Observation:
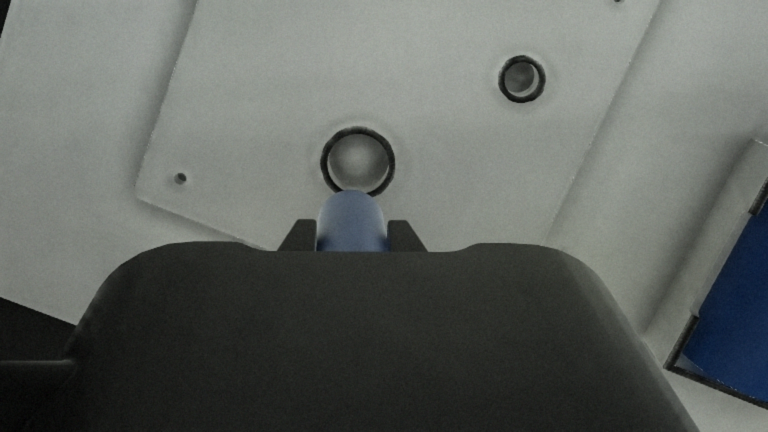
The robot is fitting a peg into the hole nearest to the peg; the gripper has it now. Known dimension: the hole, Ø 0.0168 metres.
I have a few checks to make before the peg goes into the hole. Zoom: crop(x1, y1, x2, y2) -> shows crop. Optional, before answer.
crop(280, 80, 500, 300)
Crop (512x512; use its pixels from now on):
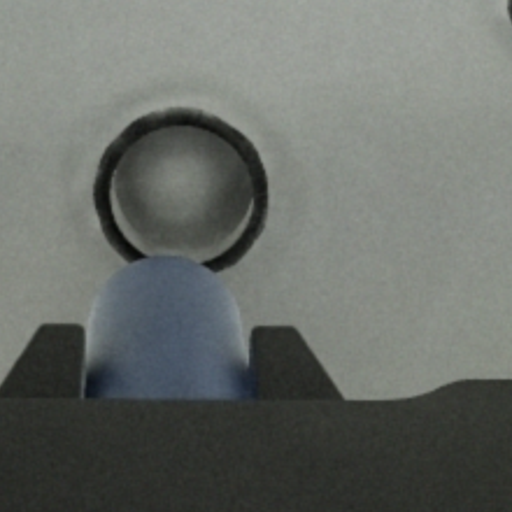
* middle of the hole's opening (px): (181, 196)
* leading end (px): (164, 327)
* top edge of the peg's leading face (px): (164, 254)
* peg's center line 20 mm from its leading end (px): (166, 389)
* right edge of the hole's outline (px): (253, 196)
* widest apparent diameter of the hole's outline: 143 px
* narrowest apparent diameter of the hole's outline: 139 px
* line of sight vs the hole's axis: 12.8 degrees
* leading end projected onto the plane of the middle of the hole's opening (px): (178, 246)
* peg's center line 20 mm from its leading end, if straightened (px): (154, 388)

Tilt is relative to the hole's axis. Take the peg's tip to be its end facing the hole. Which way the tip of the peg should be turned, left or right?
It should be turned to the right.

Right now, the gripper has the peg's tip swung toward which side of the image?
Left

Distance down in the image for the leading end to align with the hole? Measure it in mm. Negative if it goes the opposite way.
-6.1

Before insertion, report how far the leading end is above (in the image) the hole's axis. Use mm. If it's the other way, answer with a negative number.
-6.1
